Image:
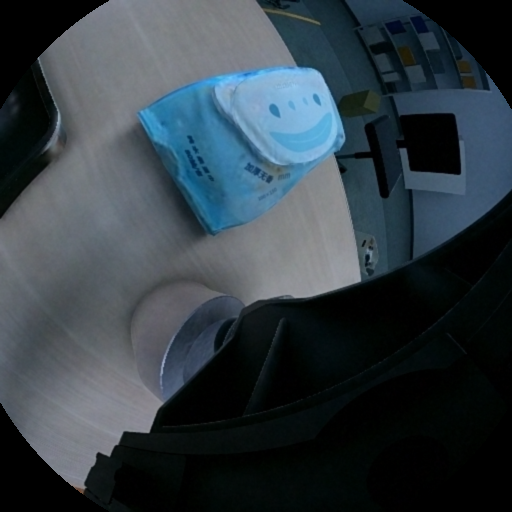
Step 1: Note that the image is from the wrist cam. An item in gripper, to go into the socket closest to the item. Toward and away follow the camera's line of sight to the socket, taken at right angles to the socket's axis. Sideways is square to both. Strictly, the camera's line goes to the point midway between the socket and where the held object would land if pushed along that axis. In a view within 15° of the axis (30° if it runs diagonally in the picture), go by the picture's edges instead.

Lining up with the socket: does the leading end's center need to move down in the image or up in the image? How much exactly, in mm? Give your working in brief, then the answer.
Leading end at (232, 339), socket at (216, 360)
Gap along the axis ≈ 12.5 mm
Pushed straight in, it lands at (217, 333)
Its miss has a component of 24.8 px up in the image
Scale that way ≈ 1.35 px/mm
Offset = 24.8 / 1.35 = 18.4 mm
Final answer: Down, 18.4 mm

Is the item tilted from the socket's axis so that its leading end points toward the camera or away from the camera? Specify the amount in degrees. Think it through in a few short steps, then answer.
Leading end at (232, 339)
10 mm back along its center line: (243, 344)
If it were straight, that would be at (244, 344)
The difference has a component of 0.7 px toward the camera
At about 0.71 px/mm, that's 0.7 / 0.71 = 1.0 mm
Its rear end leans asin(1.0 / 10) = 6° that way, so its leading end points away from the camera
Final answer: Away, 6°
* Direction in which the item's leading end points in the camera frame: [-0.82, -0.08, 0.57]
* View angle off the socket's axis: 58°
